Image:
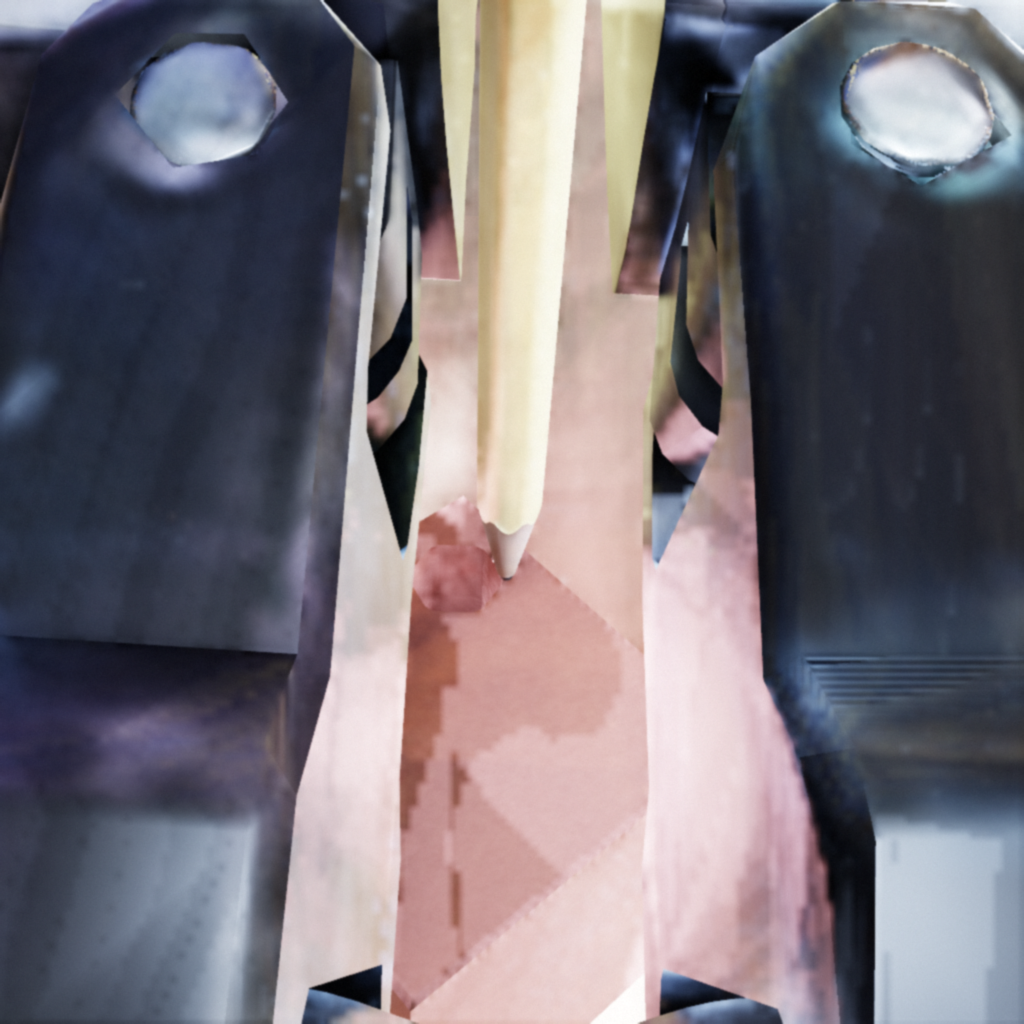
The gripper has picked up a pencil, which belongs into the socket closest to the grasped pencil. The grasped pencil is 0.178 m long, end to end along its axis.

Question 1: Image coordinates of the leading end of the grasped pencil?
[505, 576]
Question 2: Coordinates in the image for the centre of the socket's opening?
[455, 577]
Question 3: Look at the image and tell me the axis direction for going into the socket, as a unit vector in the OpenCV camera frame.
[-0.05, 0.68, 0.73]
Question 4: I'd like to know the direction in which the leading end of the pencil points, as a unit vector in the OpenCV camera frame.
[-0.03, 0.56, 0.83]
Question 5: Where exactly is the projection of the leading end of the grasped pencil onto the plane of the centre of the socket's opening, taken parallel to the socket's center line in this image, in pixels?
[505, 581]
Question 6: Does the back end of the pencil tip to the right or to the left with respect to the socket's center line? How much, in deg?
1° left
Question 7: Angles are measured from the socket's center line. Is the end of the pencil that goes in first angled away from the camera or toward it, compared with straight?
away
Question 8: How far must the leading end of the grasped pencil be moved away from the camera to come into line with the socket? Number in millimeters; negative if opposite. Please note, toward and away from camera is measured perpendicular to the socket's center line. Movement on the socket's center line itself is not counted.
0.2
